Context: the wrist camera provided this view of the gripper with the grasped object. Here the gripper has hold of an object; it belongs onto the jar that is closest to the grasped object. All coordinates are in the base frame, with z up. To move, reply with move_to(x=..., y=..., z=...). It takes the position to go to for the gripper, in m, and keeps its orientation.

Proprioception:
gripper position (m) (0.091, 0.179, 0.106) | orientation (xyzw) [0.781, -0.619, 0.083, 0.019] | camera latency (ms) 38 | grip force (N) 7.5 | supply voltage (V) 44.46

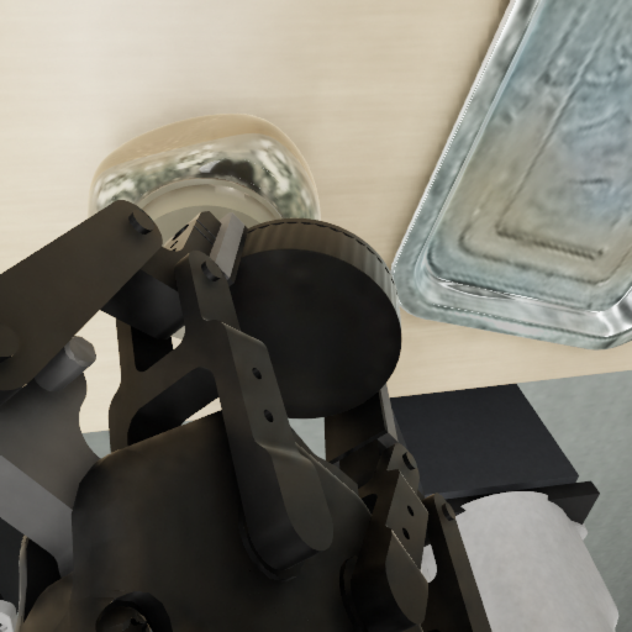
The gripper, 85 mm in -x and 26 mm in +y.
move_to(x=0.006, y=0.205, z=0.106)
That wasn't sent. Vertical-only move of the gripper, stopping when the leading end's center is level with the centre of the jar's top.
move_to(x=0.091, y=0.179, z=0.088)
